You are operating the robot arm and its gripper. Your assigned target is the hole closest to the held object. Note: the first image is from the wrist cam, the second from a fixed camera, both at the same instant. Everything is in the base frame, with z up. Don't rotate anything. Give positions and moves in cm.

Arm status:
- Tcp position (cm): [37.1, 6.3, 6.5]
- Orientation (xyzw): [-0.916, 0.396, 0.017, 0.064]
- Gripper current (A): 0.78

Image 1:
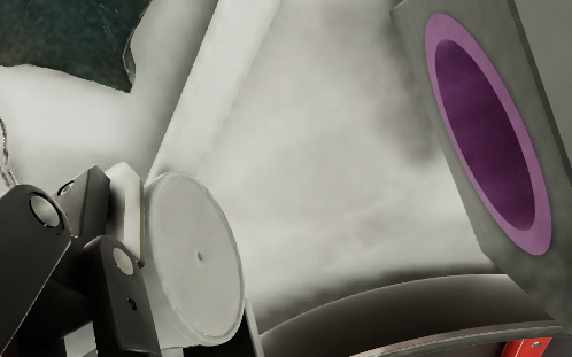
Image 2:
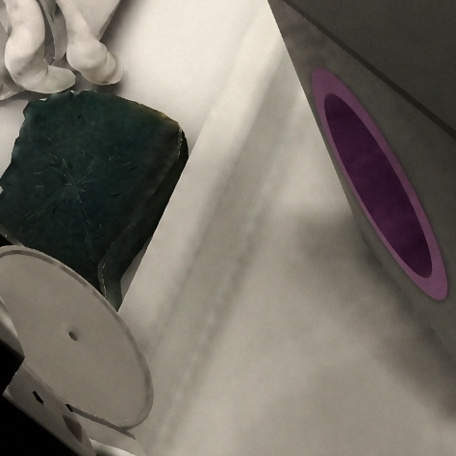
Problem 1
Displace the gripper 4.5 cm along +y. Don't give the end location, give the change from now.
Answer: [0.0, 4.5, 0.0]
